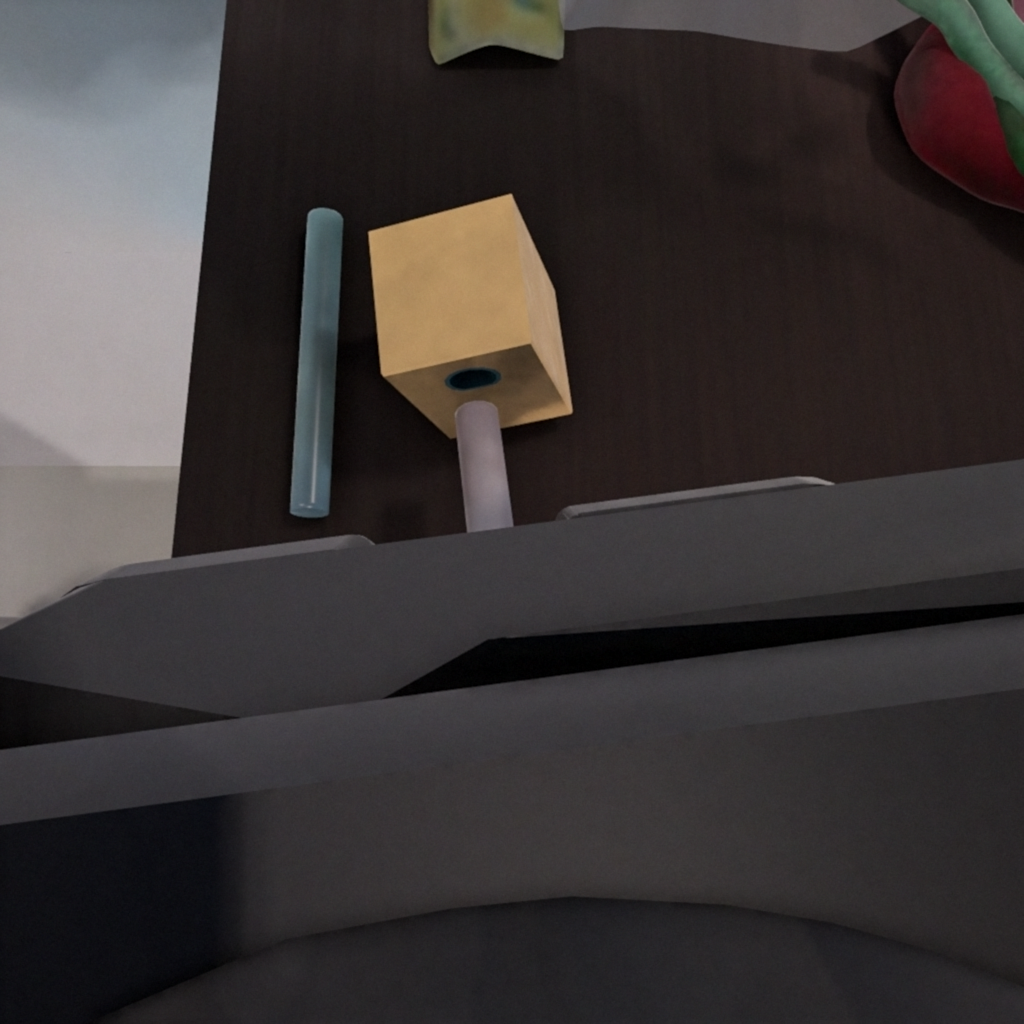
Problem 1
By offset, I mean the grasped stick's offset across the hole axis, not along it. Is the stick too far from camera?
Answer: No
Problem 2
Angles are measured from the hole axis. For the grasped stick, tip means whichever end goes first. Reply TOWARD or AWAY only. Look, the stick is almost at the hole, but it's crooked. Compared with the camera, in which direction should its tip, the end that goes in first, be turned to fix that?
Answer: TOWARD
